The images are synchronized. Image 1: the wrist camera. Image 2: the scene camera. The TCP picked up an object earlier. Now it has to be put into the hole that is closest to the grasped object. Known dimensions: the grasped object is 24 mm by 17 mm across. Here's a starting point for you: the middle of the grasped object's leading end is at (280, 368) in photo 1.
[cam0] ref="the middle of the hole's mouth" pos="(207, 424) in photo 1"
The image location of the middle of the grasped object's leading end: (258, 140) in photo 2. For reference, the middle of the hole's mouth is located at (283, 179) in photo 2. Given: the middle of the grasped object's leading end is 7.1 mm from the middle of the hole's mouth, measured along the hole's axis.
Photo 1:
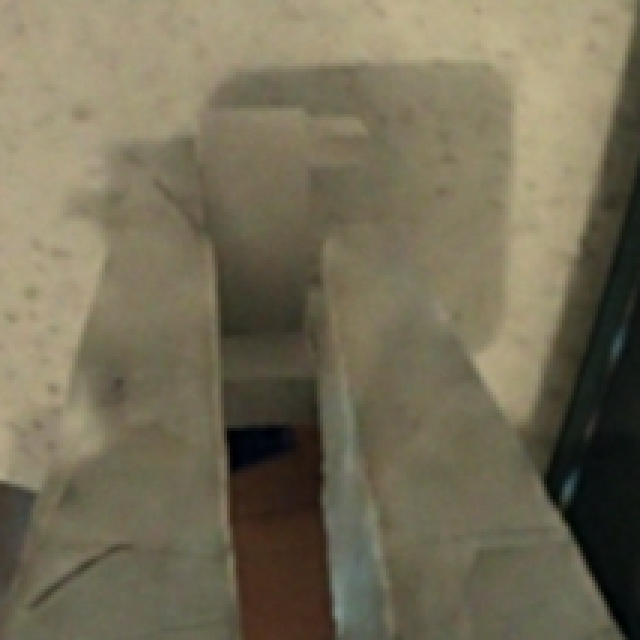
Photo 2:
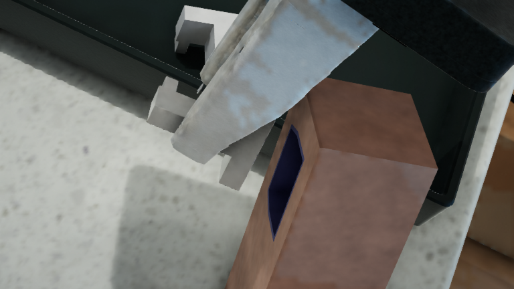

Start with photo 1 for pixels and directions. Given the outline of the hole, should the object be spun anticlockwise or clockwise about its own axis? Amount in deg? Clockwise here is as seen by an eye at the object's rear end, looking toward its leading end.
clockwise, 0.4 deg
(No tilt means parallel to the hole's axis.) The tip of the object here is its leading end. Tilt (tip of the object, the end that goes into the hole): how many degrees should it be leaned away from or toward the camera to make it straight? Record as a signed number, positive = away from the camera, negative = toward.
-7.4°
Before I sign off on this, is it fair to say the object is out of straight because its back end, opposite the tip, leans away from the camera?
No
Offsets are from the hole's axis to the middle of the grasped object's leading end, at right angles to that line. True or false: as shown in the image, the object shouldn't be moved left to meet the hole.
False
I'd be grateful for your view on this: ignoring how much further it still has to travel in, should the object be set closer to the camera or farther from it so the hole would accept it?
farther
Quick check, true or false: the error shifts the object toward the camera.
True
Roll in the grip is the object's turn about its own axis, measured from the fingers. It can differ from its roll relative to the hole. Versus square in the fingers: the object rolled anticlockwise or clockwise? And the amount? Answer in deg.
anticlockwise, 1.4 deg
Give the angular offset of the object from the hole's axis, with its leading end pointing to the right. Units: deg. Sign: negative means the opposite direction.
-10.1
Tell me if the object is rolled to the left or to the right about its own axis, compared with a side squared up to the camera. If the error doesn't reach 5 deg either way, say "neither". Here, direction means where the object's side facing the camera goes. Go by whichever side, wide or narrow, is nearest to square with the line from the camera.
right
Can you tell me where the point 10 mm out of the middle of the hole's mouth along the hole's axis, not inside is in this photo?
(190, 349)
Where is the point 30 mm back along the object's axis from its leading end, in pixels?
(282, 114)
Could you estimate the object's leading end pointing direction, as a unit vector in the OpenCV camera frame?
[0.05, 0.80, 0.60]
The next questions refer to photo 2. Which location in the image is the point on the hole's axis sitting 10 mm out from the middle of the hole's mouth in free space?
(247, 172)
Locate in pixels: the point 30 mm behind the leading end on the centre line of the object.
(154, 98)
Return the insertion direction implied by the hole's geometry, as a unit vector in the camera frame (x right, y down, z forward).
[0.95, 0.17, 0.25]
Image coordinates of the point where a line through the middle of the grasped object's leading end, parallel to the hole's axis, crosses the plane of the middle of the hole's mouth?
(284, 145)
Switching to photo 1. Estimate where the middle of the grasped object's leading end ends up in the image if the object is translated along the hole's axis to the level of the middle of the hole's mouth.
(291, 423)
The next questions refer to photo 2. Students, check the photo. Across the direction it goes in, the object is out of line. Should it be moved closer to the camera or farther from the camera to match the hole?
Closer
